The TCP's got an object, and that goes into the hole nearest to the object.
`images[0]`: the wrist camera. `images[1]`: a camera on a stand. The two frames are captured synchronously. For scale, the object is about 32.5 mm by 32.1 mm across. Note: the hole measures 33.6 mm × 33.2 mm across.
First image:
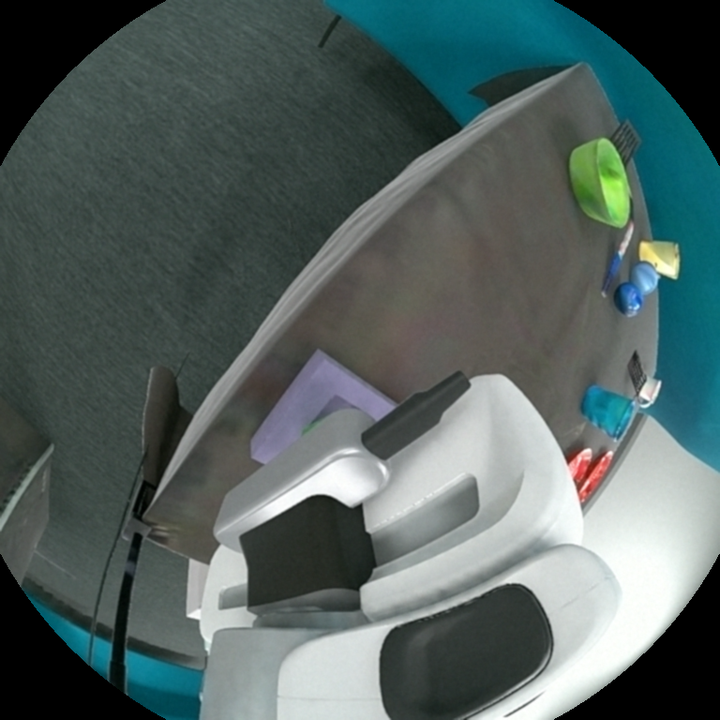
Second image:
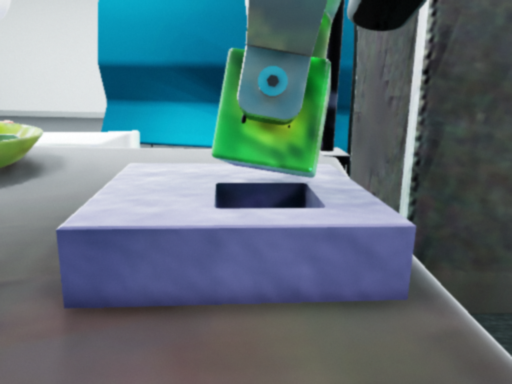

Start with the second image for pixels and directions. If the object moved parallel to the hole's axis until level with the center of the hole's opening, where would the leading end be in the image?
(266, 189)
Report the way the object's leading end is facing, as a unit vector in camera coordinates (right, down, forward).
[-0.17, 0.99, 0.00]
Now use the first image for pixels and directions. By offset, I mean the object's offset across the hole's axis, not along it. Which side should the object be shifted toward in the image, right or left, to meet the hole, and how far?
Right, 6.2 mm
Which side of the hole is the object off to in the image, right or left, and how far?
Left, 6.2 mm
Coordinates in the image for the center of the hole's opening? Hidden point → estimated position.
(338, 422)
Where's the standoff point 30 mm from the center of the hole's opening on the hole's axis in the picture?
(351, 447)
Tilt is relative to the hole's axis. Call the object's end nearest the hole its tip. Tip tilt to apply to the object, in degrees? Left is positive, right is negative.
+16°
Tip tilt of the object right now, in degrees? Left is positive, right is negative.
-16°
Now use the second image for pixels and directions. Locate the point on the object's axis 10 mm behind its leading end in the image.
(271, 140)
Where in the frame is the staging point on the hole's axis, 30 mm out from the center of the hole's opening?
(268, 101)
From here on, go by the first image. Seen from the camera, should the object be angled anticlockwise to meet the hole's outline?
Yes
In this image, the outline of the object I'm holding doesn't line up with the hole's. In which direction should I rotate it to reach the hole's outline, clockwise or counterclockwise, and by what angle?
Counterclockwise, 16°.
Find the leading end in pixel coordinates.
(334, 434)
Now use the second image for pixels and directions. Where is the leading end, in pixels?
(266, 168)
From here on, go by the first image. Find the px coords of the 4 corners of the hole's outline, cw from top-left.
(334, 393), (369, 415), (341, 448), (305, 430)
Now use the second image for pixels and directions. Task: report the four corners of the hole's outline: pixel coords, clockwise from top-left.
(215, 182), (305, 182), (328, 208), (214, 208)
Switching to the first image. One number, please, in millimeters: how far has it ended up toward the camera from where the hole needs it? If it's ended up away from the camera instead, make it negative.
-2.5 mm
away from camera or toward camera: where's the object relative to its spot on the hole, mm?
away from camera, 2.5 mm
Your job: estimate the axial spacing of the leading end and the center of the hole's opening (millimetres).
7.2 mm
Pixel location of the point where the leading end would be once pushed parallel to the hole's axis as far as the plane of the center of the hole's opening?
(331, 429)
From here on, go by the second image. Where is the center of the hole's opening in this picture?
(265, 194)
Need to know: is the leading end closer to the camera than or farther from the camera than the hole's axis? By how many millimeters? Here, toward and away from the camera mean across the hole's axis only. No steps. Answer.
Farther, 6.7 mm
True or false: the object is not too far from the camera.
False
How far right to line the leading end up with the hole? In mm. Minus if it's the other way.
-0.1
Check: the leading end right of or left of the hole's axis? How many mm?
Right, 0.1 mm
